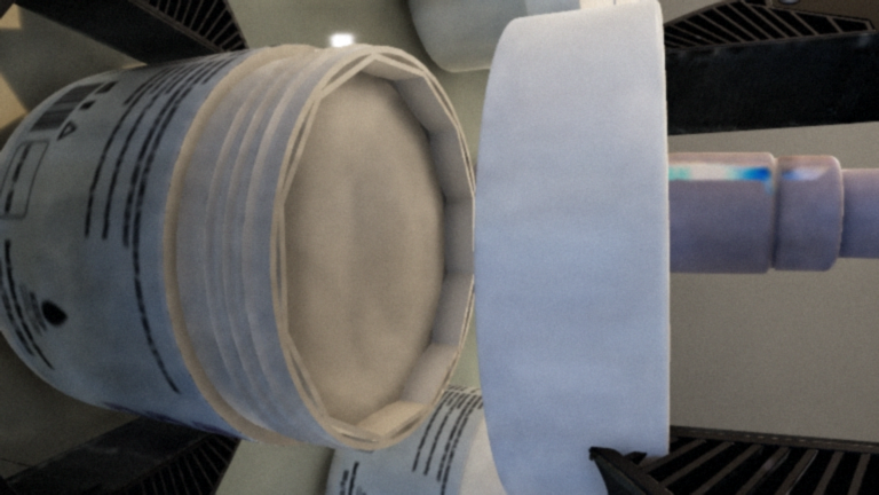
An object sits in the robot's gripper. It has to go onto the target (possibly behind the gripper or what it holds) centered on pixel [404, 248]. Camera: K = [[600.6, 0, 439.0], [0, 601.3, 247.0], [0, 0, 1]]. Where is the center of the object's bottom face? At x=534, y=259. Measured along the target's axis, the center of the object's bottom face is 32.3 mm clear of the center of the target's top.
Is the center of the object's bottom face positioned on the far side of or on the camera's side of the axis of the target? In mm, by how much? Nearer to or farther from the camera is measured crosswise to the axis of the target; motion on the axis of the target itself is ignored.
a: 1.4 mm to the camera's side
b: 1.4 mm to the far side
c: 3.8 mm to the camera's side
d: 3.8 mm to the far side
b

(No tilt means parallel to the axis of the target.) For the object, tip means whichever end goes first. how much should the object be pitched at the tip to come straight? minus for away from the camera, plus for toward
-7°

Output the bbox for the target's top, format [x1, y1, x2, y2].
[269, 48, 479, 449]

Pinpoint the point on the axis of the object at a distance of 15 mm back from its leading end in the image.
x=604, y=259

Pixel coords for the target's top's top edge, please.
x=411, y=53

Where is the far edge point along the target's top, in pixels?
x=479, y=251

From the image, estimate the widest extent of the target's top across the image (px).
401

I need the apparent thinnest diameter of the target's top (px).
209

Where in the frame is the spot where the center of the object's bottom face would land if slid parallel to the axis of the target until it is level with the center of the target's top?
x=407, y=254
